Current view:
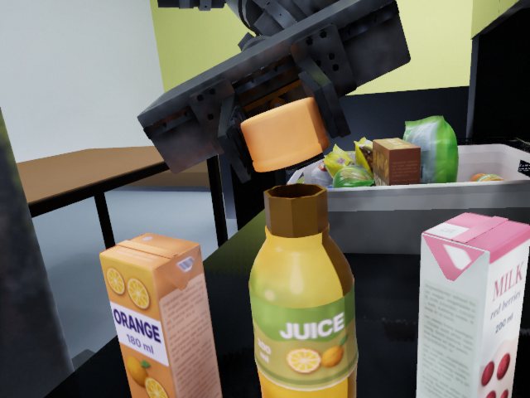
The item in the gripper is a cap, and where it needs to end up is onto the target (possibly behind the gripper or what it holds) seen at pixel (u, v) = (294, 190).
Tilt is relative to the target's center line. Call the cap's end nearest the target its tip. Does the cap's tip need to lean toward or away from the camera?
It needs to lean toward the camera.
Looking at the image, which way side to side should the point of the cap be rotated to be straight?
Left
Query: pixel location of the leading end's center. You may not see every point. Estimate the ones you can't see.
(292, 156)
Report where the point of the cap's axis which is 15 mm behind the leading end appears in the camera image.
(279, 119)
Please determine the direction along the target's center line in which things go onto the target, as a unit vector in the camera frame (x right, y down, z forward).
[0.09, 0.96, 0.27]
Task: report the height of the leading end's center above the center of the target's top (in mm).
13.8 mm
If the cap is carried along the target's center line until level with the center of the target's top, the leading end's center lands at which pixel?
(294, 190)
